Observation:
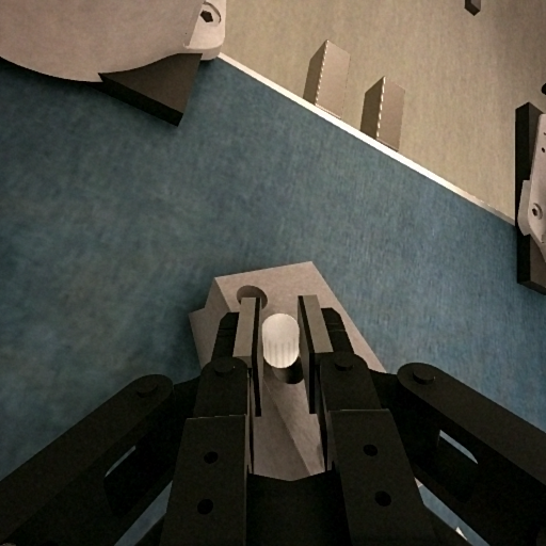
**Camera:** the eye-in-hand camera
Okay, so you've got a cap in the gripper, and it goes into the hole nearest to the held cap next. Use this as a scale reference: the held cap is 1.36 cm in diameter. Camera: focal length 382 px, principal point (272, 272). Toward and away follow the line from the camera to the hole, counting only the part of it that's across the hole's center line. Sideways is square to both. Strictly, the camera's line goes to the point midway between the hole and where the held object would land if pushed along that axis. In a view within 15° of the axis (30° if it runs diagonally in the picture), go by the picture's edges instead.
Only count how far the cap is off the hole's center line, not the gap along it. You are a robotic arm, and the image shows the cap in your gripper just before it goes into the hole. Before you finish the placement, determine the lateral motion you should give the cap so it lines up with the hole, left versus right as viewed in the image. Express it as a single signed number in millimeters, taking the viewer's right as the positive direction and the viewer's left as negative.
+6 mm
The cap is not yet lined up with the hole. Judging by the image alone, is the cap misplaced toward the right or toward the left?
Toward the left
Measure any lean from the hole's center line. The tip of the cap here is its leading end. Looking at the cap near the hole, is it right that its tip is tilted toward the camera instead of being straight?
No
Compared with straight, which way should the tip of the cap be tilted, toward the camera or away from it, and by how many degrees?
Toward the camera, 11°
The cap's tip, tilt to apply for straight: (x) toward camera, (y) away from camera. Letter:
x
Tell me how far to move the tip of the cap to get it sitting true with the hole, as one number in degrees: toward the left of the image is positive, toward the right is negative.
16°
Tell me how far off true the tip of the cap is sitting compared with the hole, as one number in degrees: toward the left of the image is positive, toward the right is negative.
-16°
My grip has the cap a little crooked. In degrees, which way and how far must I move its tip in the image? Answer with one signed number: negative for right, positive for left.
16°
